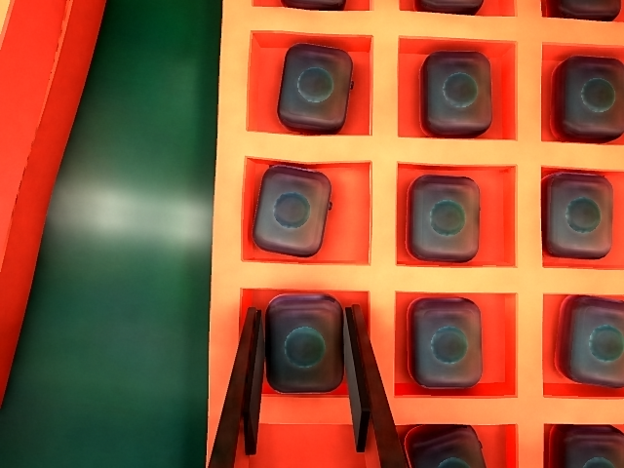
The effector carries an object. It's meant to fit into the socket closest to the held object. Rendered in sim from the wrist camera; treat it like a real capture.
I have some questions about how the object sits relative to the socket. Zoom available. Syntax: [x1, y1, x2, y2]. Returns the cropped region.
[200, 238, 430, 468]
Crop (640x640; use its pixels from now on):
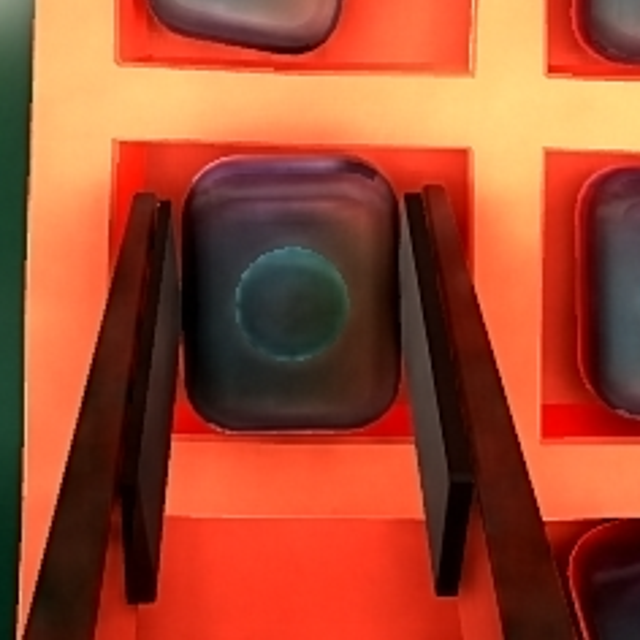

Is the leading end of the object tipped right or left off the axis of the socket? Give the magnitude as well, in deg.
right, 1°

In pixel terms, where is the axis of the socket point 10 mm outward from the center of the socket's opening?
(293, 305)

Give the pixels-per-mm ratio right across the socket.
5.3

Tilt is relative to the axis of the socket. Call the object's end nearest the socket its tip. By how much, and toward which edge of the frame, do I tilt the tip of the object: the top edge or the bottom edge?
4° toward the bottom edge

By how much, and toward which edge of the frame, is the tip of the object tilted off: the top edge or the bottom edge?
4° toward the top edge

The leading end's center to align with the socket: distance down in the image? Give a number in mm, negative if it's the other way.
2.4

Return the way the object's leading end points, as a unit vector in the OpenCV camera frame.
[-0.02, -0.02, 1.00]

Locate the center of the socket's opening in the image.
(292, 291)

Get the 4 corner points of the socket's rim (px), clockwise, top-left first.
(117, 140), (474, 148), (469, 442), (106, 437)

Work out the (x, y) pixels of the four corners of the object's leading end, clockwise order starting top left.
(186, 154), (394, 151), (396, 407), (189, 411)

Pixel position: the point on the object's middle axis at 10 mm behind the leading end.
(291, 299)

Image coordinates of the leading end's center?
(291, 281)

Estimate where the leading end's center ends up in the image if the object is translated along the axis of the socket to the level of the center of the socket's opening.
(291, 278)
